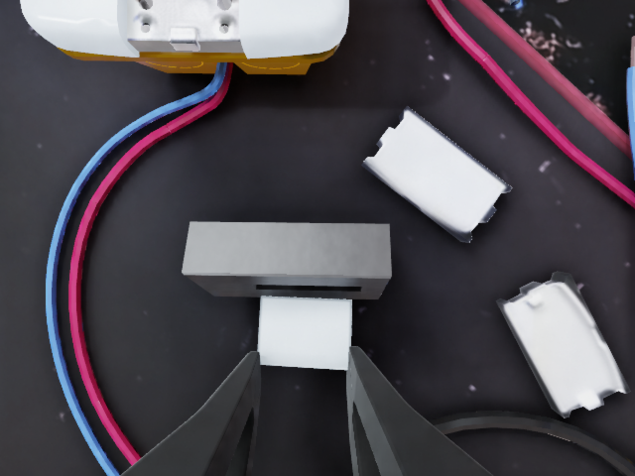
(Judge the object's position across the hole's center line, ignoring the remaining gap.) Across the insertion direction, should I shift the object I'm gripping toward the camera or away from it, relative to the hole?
I should shift it toward the camera.
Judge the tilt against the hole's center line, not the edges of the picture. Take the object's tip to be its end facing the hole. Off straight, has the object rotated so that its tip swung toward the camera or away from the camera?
Toward the camera
